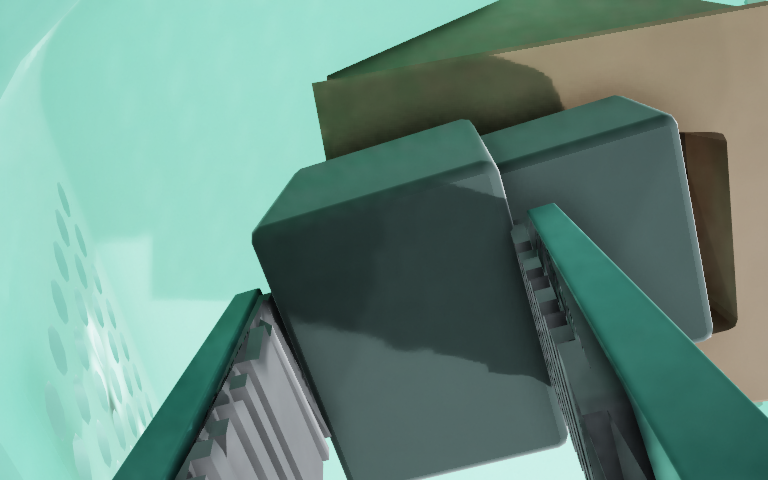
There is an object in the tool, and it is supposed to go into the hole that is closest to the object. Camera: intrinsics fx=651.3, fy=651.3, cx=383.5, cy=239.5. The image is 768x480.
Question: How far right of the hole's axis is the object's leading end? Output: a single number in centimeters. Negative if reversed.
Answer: -1.67

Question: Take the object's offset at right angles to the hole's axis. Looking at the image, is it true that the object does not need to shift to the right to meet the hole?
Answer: No

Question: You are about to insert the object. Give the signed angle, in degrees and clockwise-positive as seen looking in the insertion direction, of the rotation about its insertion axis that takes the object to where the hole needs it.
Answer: +7°

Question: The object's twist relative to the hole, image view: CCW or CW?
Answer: CCW

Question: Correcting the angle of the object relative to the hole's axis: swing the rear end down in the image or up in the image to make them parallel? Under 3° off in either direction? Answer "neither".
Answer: Up

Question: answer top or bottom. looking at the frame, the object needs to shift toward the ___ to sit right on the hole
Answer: bottom

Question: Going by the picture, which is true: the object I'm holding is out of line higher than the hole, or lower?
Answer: higher

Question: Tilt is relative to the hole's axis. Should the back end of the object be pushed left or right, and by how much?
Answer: Left, 4°

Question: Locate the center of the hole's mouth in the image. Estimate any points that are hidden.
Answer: (563, 255)

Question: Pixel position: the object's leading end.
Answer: (481, 234)

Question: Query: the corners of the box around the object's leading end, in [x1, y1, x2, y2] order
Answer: [300, 97, 656, 371]

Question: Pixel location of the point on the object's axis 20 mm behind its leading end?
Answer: (494, 273)

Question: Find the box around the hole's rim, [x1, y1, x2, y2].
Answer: [390, 132, 735, 383]

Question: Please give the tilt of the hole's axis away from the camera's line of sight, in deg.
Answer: 17

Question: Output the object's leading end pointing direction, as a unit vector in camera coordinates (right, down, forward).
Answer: [0.04, -0.33, 0.94]

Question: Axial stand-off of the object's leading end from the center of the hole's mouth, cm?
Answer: 0.46 cm

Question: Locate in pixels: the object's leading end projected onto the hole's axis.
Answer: (567, 261)

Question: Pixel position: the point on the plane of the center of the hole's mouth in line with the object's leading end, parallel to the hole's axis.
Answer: (480, 229)

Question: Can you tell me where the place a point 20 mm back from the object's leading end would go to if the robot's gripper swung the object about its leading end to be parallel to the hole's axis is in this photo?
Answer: (487, 260)
